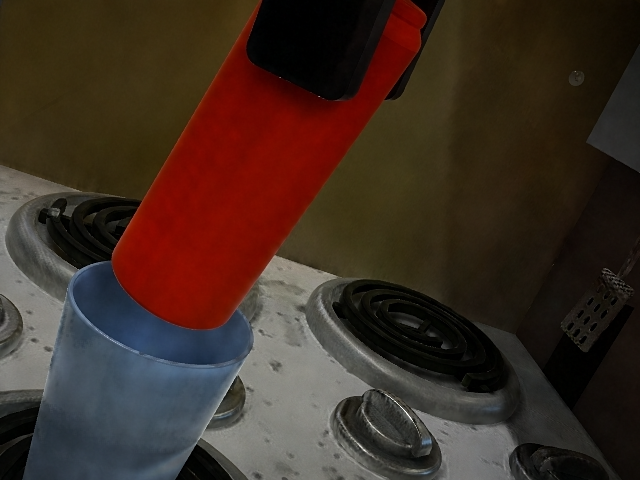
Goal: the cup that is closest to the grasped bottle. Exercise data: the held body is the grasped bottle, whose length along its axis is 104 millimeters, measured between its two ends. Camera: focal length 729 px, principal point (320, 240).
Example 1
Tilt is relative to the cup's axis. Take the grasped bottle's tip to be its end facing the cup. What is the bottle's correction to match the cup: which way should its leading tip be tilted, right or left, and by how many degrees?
Right, 11 degrees

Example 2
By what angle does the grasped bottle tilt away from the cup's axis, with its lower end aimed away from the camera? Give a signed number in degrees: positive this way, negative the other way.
5

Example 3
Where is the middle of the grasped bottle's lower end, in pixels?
(171, 286)

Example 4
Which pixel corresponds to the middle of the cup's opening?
(164, 310)

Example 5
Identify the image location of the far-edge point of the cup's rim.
(178, 274)

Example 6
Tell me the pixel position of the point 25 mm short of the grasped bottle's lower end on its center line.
(221, 209)

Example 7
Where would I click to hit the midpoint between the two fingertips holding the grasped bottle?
(319, 83)

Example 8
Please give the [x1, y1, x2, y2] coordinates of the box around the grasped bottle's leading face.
[109, 243, 228, 333]

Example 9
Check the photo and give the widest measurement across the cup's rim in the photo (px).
183

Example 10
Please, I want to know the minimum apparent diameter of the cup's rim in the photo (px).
86

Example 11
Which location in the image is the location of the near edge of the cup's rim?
(147, 355)

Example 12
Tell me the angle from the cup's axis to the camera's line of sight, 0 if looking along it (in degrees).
62

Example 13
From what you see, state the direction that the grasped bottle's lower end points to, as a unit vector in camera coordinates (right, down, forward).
[-0.55, 0.76, 0.35]

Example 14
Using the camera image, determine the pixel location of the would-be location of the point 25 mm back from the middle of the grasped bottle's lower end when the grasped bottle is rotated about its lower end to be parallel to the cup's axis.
(204, 197)

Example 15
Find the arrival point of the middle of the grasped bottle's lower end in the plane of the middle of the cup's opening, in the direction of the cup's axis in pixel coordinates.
(162, 310)
